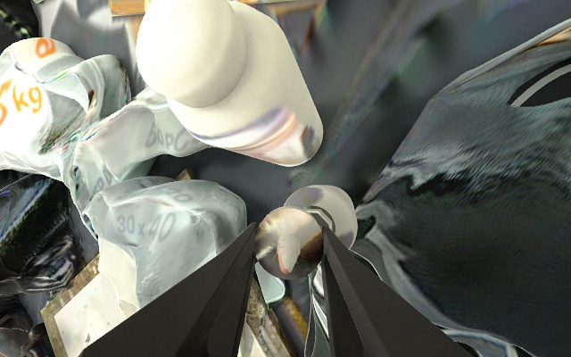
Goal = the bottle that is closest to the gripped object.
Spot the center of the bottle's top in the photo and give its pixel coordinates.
[310, 231]

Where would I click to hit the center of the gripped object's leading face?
[289, 237]

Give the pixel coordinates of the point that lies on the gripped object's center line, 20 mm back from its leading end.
[288, 248]

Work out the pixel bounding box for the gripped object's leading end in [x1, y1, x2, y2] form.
[258, 206, 320, 268]

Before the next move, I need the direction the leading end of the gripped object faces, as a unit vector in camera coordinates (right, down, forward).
[0.05, 0.02, 1.00]

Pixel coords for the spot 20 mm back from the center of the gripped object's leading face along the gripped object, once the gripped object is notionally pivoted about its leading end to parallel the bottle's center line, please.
[277, 247]

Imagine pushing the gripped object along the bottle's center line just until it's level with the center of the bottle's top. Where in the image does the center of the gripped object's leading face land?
[300, 227]

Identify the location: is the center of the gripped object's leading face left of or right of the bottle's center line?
left

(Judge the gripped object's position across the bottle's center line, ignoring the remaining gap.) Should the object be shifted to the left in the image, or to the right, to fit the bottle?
It should be shifted to the right.

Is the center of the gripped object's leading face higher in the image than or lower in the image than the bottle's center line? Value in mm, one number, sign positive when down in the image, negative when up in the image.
-2

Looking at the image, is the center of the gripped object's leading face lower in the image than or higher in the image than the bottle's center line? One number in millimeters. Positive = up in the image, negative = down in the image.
2

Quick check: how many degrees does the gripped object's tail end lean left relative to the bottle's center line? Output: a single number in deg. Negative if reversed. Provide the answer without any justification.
-14.9

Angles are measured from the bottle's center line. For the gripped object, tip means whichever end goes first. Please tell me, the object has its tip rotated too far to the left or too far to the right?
Too far to the left.

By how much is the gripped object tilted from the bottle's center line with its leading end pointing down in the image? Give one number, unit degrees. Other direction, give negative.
-0.7
